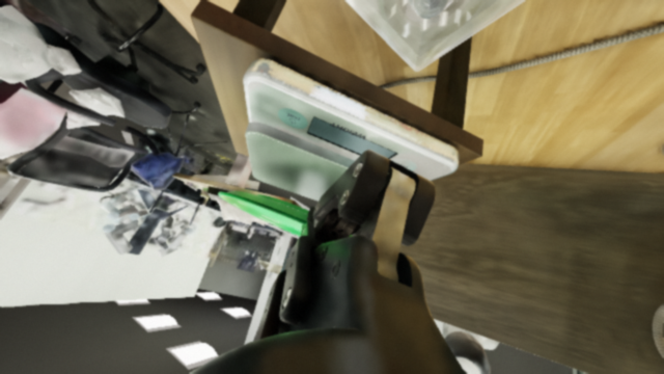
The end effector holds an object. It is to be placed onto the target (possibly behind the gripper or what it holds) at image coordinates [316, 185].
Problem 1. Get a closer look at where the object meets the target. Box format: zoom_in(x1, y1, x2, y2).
zoom_in(240, 10, 550, 320)
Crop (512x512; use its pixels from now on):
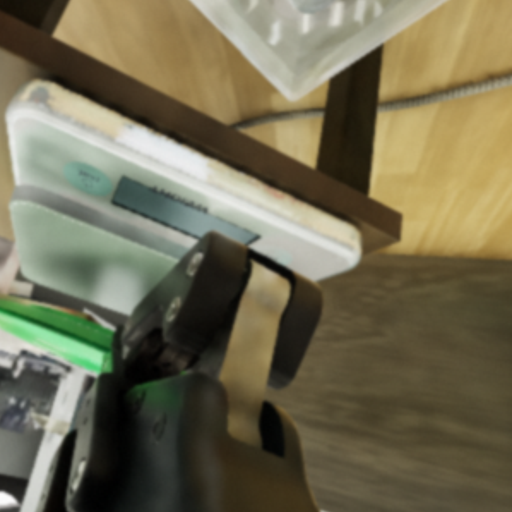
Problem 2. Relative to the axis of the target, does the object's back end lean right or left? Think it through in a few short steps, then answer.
Leading end at [107, 344]
10 mm back along its center line: [101, 357]
If it were straight, that would be at [102, 358]
The difference has a component of 1.6 px left
At about 1.5 px/mm, that's 1.6 / 1.5 = 1.1 mm
Its back end leans asin(1.1 / 10) = 6° that way, so its leading end points right
So: left
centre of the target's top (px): [126, 289]
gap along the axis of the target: 39.0 mm
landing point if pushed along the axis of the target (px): [124, 291]
